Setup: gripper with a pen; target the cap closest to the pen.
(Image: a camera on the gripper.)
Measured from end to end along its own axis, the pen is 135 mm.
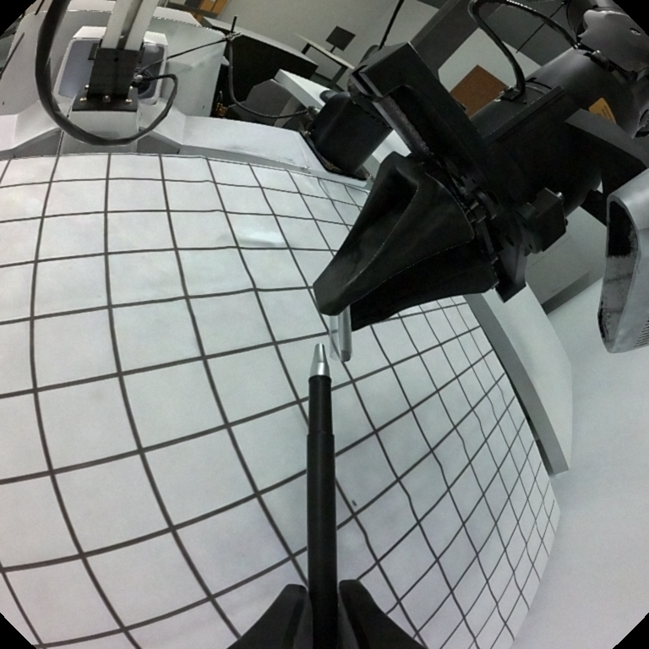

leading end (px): [319, 345]
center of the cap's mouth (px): [341, 355]
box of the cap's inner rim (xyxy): [330, 350, 351, 360]
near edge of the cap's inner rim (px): [341, 350]
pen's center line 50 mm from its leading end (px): [321, 474]
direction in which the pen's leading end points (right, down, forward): [-0.02, -0.78, 0.62]
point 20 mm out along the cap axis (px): [343, 400]
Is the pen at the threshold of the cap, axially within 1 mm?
yes
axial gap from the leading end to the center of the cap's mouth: 0.4 mm
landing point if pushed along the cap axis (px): [319, 344]
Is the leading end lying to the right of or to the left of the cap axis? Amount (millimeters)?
left, 8.7 mm
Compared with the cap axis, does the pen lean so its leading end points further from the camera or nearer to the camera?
further
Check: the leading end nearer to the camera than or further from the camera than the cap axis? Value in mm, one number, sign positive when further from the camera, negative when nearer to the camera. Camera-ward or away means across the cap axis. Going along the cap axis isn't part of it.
-9.7
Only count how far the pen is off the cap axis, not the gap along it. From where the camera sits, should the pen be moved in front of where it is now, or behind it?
behind
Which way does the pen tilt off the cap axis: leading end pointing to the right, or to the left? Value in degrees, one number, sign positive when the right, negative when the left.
0
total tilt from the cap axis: 3 deg
